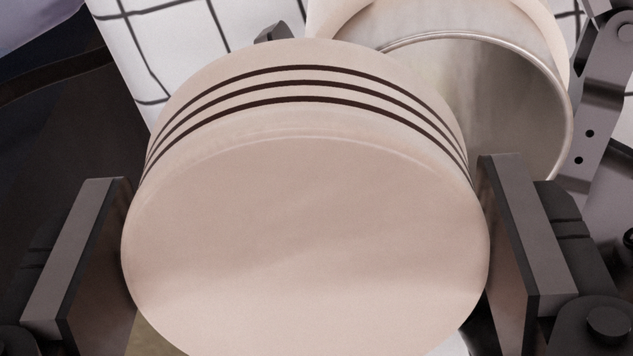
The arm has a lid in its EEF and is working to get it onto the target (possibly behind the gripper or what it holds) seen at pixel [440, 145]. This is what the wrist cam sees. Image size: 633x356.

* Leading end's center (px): (307, 179)
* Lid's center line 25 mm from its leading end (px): (306, 270)
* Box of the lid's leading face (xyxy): [147, 37, 466, 287]
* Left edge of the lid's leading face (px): (151, 190)
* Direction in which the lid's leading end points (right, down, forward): [0.00, -0.63, 0.78]
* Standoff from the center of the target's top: 13.2 mm
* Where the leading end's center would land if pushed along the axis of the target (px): (309, 139)
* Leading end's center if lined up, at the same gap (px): (447, 186)
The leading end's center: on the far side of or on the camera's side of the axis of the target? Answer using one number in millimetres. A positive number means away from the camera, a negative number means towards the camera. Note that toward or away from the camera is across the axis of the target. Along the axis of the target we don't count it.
-3.4
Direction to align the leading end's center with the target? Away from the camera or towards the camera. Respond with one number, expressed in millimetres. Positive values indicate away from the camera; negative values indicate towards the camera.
3.4
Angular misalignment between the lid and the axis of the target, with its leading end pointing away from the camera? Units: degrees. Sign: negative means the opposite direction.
1
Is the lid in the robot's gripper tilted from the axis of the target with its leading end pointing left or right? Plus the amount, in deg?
Left, 2 degrees
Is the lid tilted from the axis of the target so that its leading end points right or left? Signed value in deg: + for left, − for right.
2
